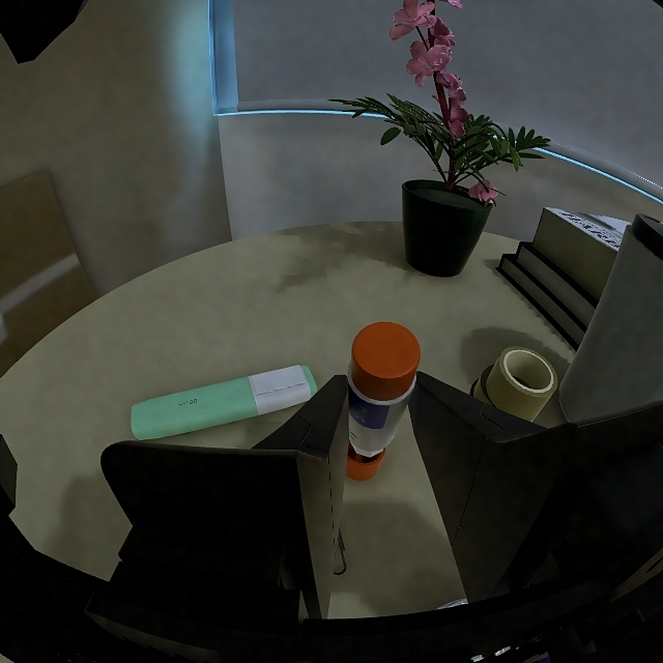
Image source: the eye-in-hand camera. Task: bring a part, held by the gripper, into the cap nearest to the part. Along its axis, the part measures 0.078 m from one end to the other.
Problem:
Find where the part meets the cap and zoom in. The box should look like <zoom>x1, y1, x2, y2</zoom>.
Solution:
<zoom>290, 280, 470, 460</zoom>
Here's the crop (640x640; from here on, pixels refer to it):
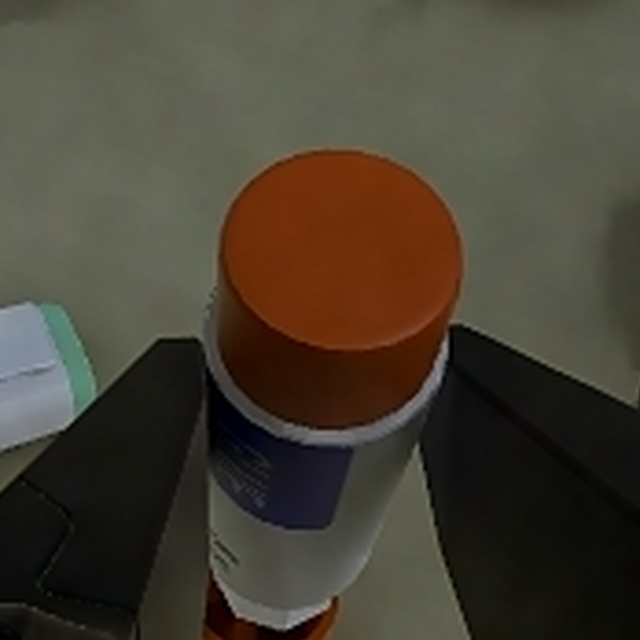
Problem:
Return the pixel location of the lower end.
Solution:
x=278, y=569
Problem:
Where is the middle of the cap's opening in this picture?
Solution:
x=261, y=592
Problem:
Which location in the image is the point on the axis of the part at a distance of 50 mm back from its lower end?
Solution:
x=312, y=408
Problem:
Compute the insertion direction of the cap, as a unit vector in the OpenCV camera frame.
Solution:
[-0.03, 0.76, 0.65]
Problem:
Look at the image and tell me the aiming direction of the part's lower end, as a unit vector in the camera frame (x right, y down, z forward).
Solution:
[0.04, 0.59, 0.80]
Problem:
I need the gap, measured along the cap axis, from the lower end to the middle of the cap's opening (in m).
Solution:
0.006 m
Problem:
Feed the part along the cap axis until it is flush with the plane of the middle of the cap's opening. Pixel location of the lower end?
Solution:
x=272, y=593
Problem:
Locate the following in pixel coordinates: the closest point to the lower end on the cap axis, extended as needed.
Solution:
x=266, y=569
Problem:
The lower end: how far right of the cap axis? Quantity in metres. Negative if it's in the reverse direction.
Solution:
+0.001
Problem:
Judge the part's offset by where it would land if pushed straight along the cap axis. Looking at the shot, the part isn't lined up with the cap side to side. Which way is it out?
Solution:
Right
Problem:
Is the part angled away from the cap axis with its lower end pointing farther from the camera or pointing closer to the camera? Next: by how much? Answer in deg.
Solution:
farther, 13 deg
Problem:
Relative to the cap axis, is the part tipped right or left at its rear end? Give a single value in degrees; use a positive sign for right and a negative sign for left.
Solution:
-1
